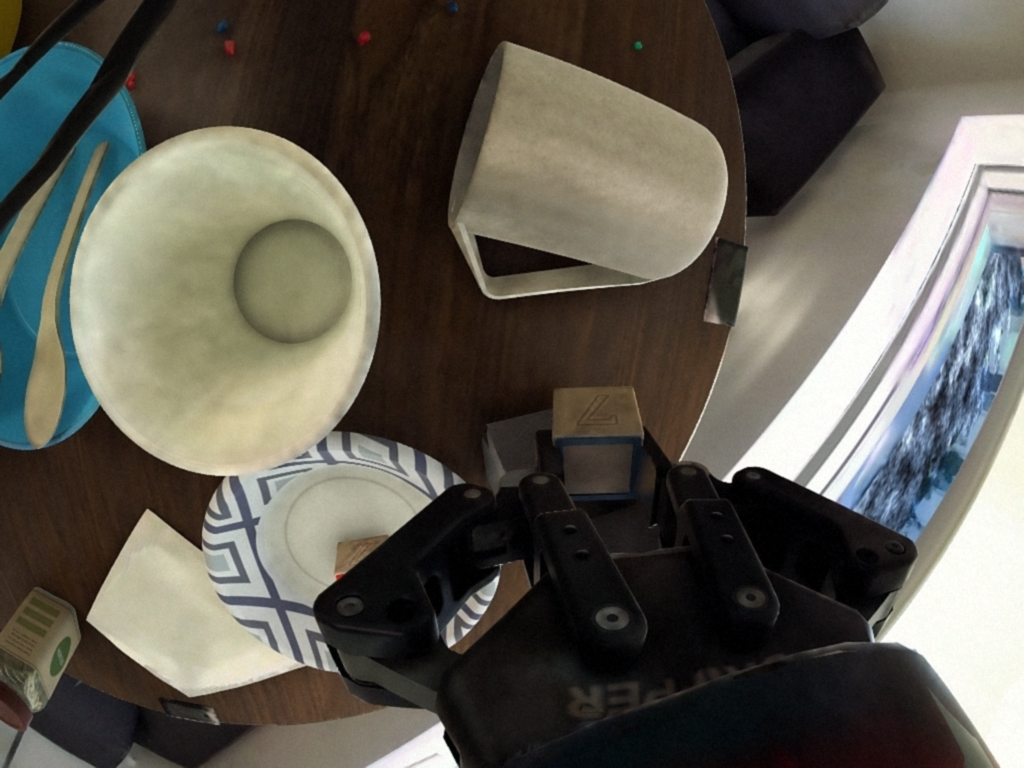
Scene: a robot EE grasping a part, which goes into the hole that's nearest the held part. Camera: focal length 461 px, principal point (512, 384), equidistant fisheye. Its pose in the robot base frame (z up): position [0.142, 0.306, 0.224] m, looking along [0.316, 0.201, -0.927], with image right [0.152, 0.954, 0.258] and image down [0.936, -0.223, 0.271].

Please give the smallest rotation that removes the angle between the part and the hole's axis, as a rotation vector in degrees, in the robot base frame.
[0, 1, 0]

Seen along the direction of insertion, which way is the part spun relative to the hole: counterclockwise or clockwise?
It's spun clockwise.

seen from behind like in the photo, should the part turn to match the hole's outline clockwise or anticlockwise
anticlockwise

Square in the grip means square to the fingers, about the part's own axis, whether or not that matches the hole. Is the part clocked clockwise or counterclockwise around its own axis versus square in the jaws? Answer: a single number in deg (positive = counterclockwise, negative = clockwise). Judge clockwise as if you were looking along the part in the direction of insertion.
-6

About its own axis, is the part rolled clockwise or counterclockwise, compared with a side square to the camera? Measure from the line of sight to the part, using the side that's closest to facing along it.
Counterclockwise

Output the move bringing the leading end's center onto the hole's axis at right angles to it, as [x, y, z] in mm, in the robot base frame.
[-0.4, -2.8, -1.6]

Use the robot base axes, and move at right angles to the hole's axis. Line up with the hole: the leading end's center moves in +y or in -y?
-y

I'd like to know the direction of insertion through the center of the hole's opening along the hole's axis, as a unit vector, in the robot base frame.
[0.97, 0.00, -0.25]

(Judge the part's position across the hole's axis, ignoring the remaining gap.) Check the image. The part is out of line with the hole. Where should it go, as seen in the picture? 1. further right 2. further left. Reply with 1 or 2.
2

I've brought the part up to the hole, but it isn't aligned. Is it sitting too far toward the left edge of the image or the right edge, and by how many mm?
The right edge, 3.2 mm

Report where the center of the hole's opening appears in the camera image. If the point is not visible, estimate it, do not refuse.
(585, 486)

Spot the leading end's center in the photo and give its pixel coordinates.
(594, 473)

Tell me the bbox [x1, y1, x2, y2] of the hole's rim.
[533, 450, 641, 527]

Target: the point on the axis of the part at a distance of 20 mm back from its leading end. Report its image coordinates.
(596, 432)

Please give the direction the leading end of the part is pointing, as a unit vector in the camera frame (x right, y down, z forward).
[0.08, 0.85, 0.52]

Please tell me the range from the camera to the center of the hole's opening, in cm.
18.4 cm

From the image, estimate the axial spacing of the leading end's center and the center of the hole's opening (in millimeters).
7.1 mm

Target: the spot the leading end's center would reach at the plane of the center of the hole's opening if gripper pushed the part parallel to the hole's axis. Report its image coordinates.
(594, 486)

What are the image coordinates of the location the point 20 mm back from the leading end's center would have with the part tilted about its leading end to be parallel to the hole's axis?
(596, 433)
